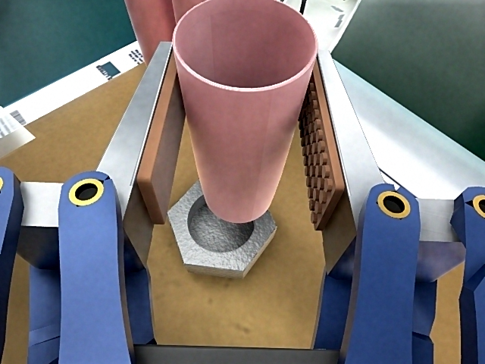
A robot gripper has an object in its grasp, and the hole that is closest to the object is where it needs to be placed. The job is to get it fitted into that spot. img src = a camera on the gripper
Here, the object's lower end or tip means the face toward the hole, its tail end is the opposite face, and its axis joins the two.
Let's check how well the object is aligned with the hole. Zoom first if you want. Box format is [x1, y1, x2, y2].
[70, 0, 370, 300]
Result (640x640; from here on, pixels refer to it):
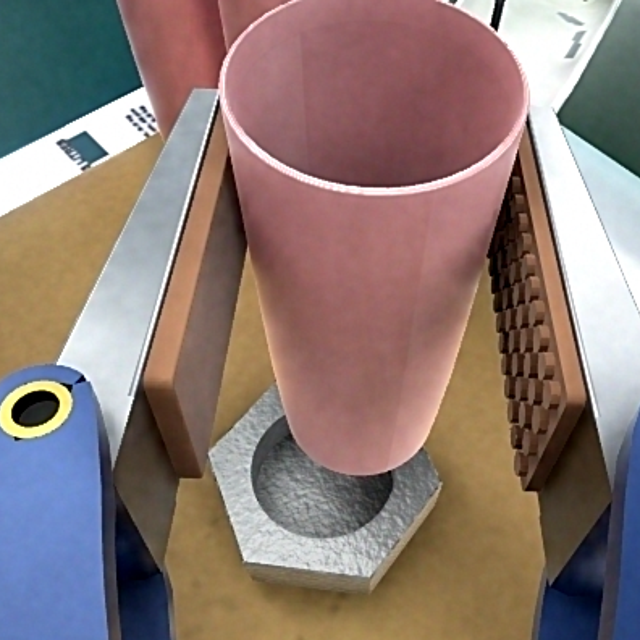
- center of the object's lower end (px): [360, 408]
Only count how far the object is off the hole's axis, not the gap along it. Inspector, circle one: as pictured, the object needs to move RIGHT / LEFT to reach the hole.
Left
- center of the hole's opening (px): [323, 467]
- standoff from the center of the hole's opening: 17 mm
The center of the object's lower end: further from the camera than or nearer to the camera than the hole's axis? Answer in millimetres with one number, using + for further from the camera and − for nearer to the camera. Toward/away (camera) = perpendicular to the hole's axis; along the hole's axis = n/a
8
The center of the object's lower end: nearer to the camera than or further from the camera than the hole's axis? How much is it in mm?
8 mm further
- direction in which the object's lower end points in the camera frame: [-0.03, 0.47, 0.88]
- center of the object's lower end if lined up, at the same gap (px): [320, 441]
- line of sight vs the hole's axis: 22°
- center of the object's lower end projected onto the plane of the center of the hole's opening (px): [359, 436]
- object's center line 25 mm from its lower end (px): [362, 356]
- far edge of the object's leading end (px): [357, 345]
